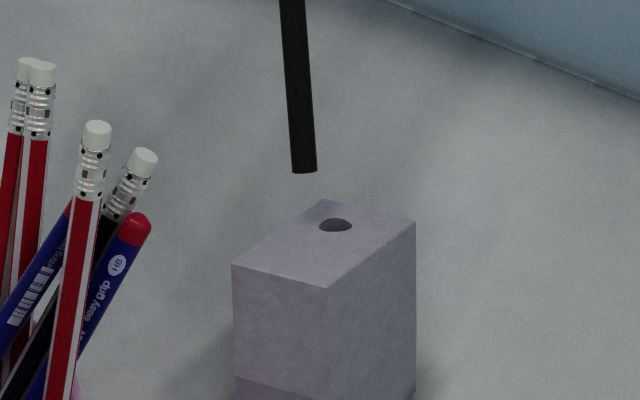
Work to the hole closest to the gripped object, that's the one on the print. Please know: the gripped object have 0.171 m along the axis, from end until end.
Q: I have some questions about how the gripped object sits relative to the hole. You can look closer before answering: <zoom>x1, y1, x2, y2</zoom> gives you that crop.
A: <zoom>170, 80, 390, 300</zoom>
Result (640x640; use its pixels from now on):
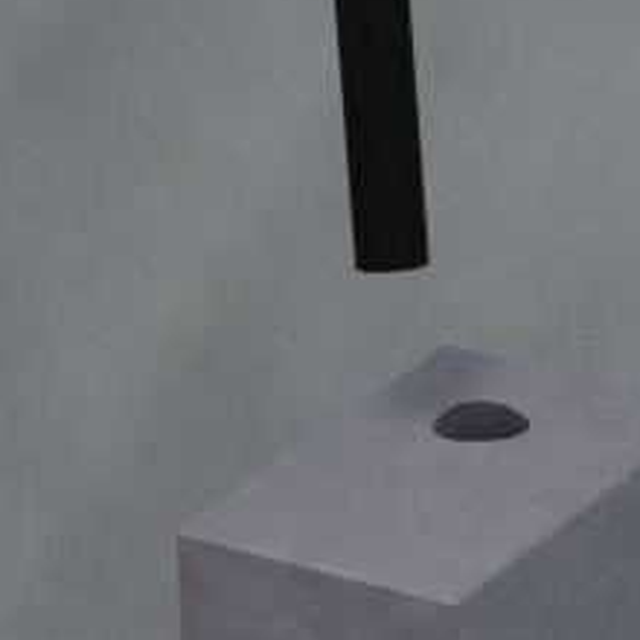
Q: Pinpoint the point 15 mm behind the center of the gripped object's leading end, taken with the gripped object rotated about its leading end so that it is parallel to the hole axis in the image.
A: (388, 118)
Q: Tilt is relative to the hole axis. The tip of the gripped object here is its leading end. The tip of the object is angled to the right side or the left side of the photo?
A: It is angled to the right side.
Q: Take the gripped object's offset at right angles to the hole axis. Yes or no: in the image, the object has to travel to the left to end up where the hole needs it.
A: No
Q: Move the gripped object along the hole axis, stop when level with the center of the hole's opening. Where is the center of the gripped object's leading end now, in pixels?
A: (395, 427)
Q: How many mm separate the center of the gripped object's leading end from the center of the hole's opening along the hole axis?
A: 17 mm
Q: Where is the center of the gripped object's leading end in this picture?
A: (391, 263)
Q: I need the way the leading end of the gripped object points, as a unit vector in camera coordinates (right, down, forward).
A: [0.07, 0.96, 0.27]
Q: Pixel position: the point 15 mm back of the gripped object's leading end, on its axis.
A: (380, 111)
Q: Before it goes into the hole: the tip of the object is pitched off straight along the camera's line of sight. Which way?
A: Toward the lens
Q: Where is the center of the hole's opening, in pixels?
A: (480, 422)
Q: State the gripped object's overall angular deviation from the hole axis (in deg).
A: 9
